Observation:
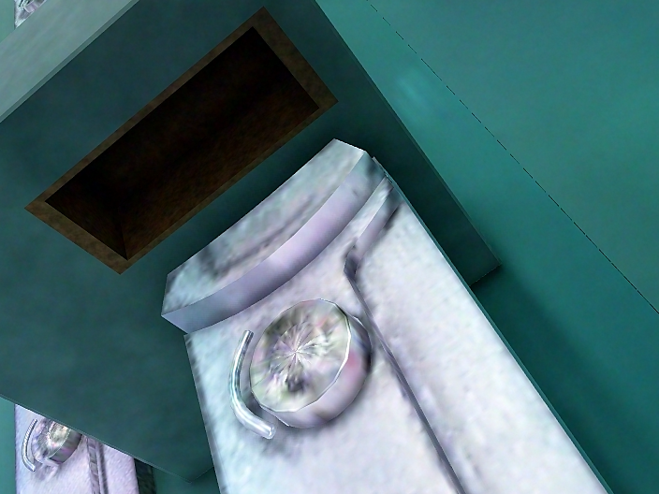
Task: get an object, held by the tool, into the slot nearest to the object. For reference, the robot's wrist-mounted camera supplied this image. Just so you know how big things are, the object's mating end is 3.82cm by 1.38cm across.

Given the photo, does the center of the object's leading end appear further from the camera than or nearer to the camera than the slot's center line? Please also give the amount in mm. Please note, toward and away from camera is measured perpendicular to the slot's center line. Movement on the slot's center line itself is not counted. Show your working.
Leading end at [275, 233], slot at [184, 153]
Gap along the axis ≈ 17.3 mm
Pushed straight in, it lands at [249, 172]
Its miss has a component of 40.2 px further from the camera
Scale that way ≈ 5.01 px/mm
Offset = 40.2 / 5.01 = 8.0 mm
Answer: 8.0 mm further
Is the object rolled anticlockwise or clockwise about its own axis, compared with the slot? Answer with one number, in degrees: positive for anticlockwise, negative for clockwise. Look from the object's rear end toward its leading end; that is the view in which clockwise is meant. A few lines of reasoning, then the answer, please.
Across its leading end, its midline runs from [184, 306] to [373, 155]
Matched to the slot, that would run from [183, 305] to [374, 156]
So it's rolled about 1° anticlockwise
Answer: 1
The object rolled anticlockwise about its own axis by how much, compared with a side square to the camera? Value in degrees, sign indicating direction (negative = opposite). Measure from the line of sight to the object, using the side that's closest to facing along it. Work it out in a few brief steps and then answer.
Across its leading end, its midline runs from [184, 306] to [373, 155]
Square to the camera, that would run from [162, 282] to [388, 184]
So it's rolled about 19° anticlockwise
Answer: 19
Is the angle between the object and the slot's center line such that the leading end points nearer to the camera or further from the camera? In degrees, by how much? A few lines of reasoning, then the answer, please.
Leading end at [275, 233]
30 mm back along its center line: [336, 372]
If it were straight, that would be at [339, 376]
The difference has a component of 4.9 px nearer to the camera
At about 4.84 px/mm, that's 4.9 / 4.84 = 1.0 mm
Its rear end leans asin(1.0 / 30) = 2° that way, so its leading end points further from the camera
Answer: 2 deg further
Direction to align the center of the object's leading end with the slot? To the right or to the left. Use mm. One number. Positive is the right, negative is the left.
-8.8
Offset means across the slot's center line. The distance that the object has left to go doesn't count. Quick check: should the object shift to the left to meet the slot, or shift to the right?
It should shift to the left.
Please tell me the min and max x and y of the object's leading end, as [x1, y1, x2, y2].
[169, 141, 392, 325]
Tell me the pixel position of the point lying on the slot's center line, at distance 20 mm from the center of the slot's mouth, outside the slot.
[209, 226]
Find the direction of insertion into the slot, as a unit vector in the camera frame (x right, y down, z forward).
[-0.31, -0.64, 0.71]
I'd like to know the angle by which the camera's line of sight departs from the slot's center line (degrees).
33
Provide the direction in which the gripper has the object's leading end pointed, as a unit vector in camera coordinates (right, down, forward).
[-0.30, -0.62, 0.73]
